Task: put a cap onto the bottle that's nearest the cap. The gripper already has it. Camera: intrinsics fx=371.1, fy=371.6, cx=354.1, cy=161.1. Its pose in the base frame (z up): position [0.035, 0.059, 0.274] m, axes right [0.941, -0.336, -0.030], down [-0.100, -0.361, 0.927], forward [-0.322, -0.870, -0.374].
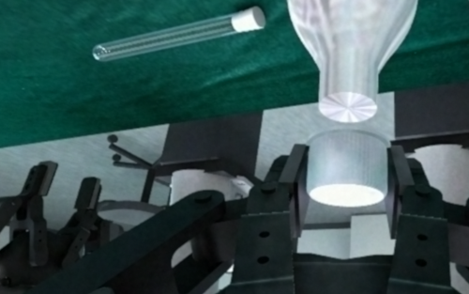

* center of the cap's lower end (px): [348, 145]
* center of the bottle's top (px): [347, 108]
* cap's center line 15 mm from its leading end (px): [347, 179]
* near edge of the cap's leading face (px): [349, 125]
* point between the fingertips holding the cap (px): [347, 172]
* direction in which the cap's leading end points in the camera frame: [0.02, -0.92, 0.38]
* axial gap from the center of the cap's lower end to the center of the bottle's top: 20 mm
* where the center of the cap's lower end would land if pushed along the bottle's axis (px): [350, 102]
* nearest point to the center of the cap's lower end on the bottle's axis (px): [346, 150]
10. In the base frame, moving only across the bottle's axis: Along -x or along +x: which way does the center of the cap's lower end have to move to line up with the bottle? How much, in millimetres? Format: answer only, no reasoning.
3 mm -x
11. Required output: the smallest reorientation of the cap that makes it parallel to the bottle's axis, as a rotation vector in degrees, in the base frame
[0, -1, 0]
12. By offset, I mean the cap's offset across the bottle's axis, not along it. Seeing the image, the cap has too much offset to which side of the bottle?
The right
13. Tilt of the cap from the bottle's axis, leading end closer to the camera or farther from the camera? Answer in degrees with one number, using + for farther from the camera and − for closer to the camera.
+1
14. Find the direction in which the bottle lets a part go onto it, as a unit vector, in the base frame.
[0.00, 0.00, -1.00]
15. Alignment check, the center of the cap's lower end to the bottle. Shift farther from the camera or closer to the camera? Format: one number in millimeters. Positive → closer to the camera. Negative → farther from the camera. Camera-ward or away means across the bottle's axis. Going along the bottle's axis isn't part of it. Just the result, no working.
-5
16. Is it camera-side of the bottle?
Yes.
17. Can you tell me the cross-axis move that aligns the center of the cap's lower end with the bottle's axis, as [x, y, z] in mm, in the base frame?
[-2.8, -4.7, 0.0]
